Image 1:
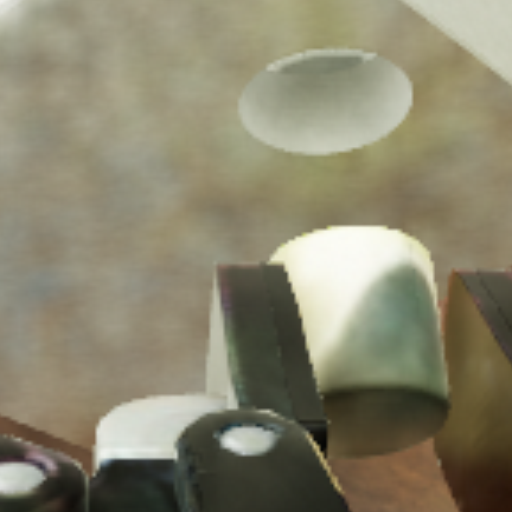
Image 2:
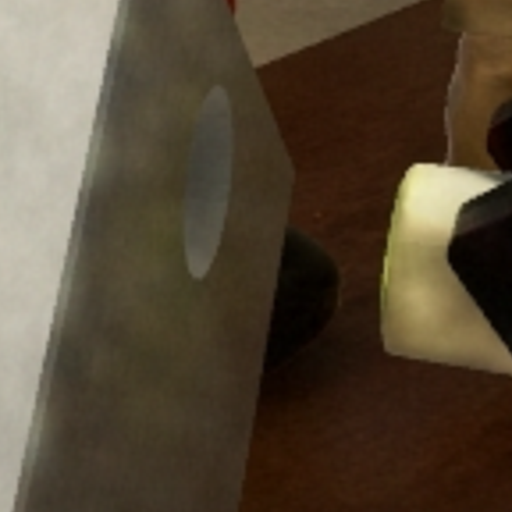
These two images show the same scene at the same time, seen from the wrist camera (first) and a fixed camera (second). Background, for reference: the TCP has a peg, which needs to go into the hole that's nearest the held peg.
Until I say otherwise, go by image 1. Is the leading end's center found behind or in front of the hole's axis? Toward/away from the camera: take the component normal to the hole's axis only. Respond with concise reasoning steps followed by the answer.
Image 1: leading end at (346, 264), hole at (325, 103)
Image 2: leading end at (393, 257), hole at (209, 182)
Let g be the gap along the axis, d the offset away from image 1's camera, and s the offset to the right in image 1
s ≈ 0.0 mm
In image 1 it looks 17.7 mm out along the axis: 0.8 g + 0.6 d = 17.7
In image 2 it looks 5.3 mm across the axis (down is positive): 0.8 d - 0.61 s = 5.3
Solving: g = 17.2 mm, d = 6.6 mm
Final answer: Behind
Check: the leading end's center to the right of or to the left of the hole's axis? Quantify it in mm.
0.0 mm
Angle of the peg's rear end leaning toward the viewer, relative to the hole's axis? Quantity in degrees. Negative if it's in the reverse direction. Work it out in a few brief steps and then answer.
If it were straight, the peg would be seen about 58° from end-on
It's seen about 60° from end-on
Its rear end leans 60 - 58 = 2° away from the viewer, so its leading end points toward the viewer
Final answer: -2
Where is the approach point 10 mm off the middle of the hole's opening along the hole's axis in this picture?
(335, 176)
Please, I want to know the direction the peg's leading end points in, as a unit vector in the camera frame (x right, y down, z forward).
[-0.02, -0.91, 0.42]
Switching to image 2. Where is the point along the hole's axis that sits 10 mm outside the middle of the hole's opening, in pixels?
(314, 193)
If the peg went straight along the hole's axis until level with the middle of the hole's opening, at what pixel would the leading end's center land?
(212, 234)
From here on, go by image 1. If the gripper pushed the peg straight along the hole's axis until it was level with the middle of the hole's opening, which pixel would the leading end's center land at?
(330, 138)
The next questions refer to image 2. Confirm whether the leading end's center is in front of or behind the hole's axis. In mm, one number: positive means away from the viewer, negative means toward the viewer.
4.2
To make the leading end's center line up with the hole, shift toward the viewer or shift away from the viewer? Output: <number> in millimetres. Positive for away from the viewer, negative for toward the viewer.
-4.2
